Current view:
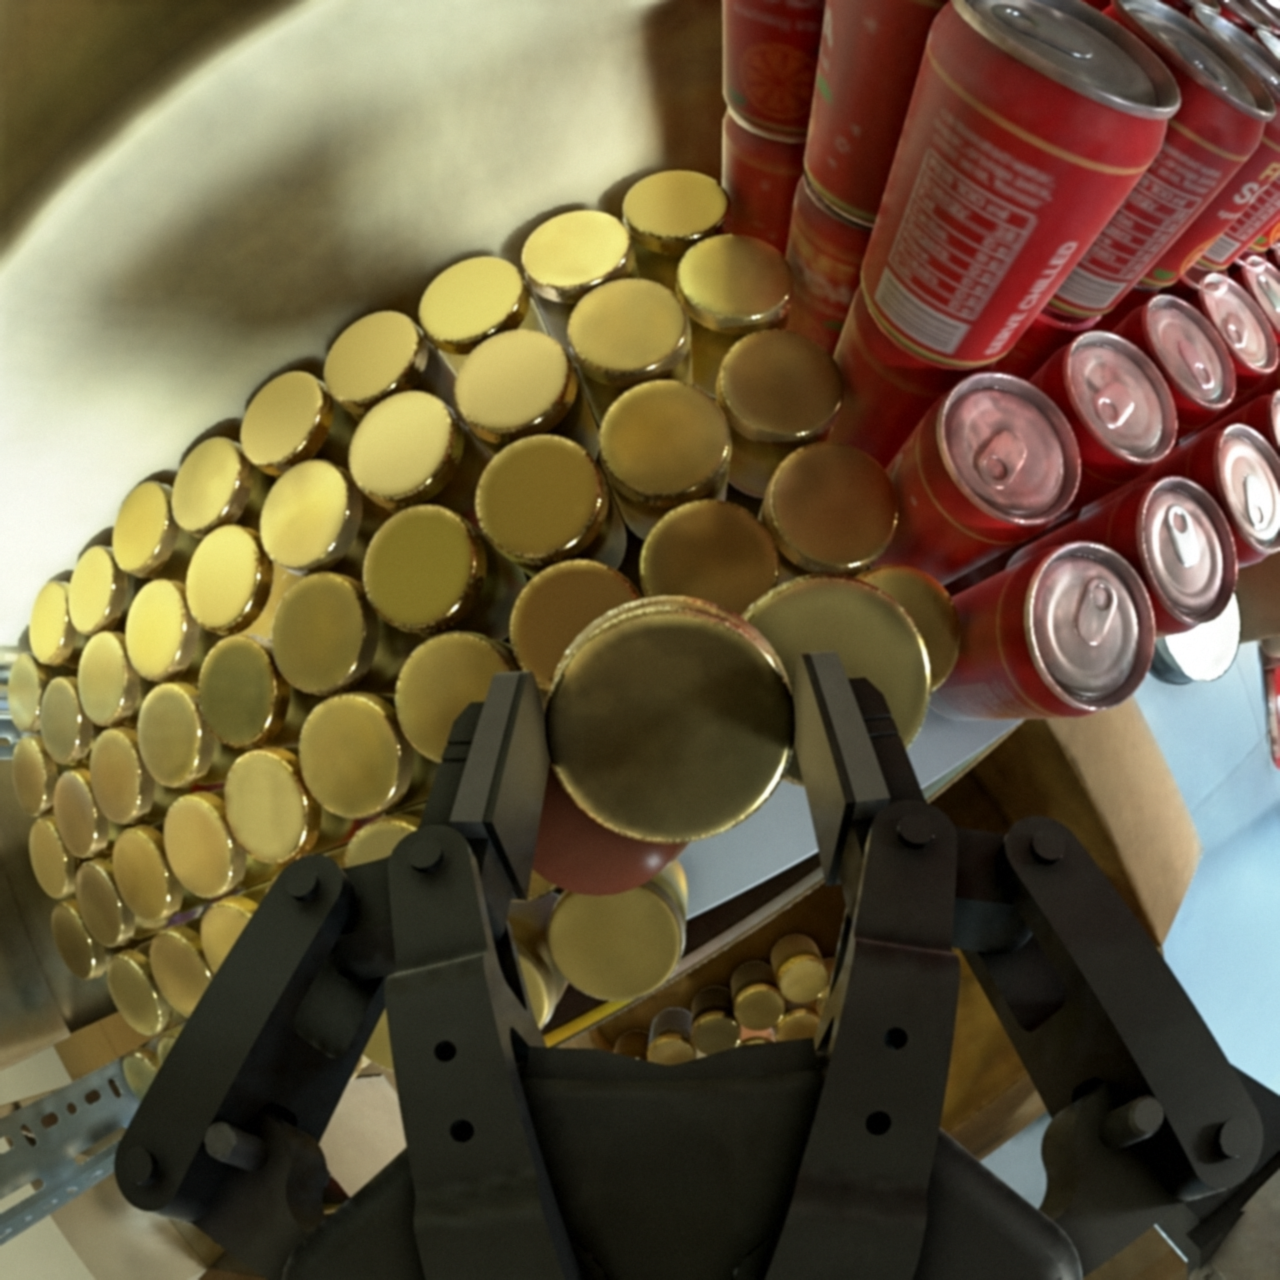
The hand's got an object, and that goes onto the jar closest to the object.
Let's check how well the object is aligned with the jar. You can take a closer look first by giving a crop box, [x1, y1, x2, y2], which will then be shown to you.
[220, 430, 880, 1090]
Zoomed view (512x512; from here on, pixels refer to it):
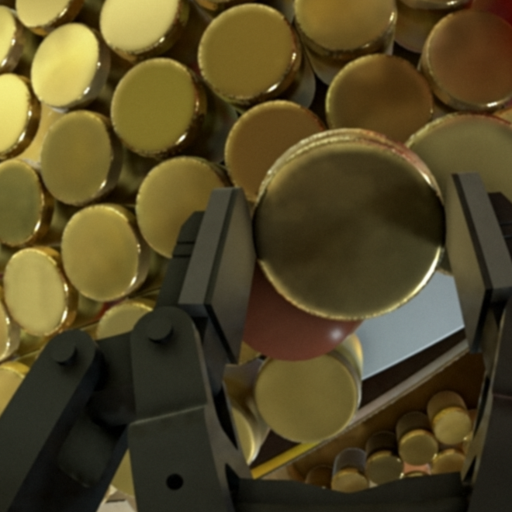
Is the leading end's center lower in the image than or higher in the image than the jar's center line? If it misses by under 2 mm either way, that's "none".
Higher
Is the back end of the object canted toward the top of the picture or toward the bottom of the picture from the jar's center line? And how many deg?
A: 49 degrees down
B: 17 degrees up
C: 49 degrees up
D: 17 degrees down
D
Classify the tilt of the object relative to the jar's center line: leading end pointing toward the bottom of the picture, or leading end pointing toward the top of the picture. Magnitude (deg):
Up, 17 degrees
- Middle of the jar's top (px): [289, 292]
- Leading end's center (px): [349, 223]
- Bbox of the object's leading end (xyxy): [255, 128, 443, 306]
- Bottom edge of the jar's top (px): [290, 362]
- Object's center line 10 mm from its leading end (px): [349, 235]
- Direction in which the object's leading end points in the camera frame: [0.05, -0.20, 0.98]
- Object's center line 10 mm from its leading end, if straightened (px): [347, 223]
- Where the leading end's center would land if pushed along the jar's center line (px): [351, 222]
